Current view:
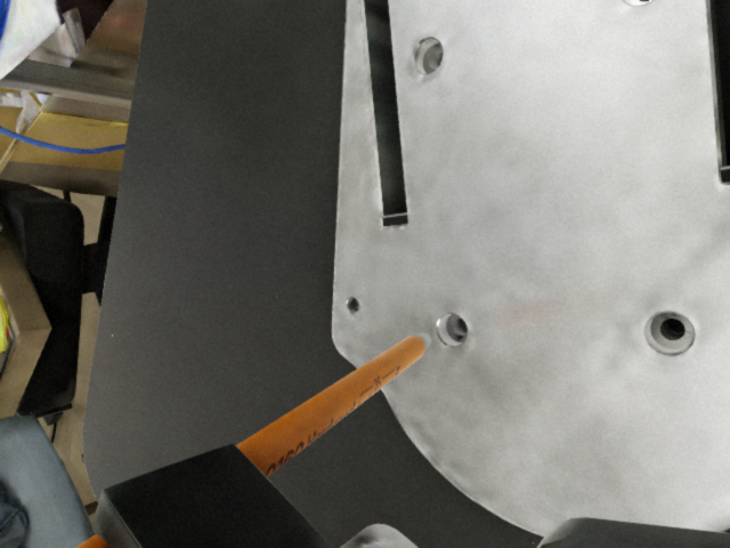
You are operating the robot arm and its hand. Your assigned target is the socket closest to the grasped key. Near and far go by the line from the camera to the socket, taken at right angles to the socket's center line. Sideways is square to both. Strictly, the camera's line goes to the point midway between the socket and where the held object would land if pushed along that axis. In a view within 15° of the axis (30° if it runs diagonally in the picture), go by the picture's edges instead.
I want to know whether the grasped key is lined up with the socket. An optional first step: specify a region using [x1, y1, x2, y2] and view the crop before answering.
[350, 270, 500, 420]
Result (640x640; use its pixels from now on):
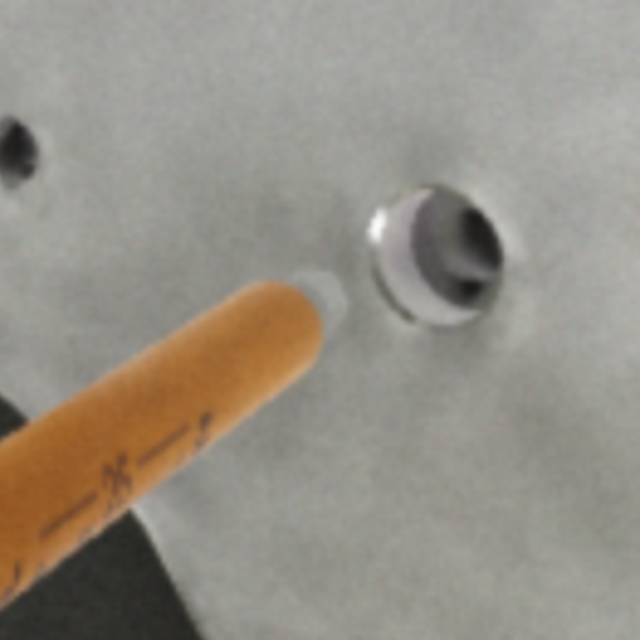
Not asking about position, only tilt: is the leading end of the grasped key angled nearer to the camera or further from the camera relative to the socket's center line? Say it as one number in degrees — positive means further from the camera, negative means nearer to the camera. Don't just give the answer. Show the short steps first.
If it were straight, the grasped key would be seen about 33° from end-on
It's seen about 23° from end-on
Its tail end leans 33 - 23 = 10° nearer to the camera, so its leading end points further from the camera
Answer: +10
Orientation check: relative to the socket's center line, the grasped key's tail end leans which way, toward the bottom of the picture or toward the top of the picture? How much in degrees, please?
down, 6 degrees
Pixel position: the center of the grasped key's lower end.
(321, 296)
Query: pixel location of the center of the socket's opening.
(435, 258)
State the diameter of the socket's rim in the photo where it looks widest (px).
139 px
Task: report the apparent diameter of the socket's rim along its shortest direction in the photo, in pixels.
120 px
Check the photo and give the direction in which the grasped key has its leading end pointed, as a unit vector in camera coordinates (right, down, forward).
[0.41, -0.11, 0.90]
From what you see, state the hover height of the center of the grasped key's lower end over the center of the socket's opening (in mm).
19.1 mm
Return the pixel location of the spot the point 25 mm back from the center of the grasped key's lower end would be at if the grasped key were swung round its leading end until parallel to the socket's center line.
(140, 361)
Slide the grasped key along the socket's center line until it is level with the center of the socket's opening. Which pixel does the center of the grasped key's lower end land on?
(435, 256)
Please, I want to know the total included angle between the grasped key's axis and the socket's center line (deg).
13 degrees
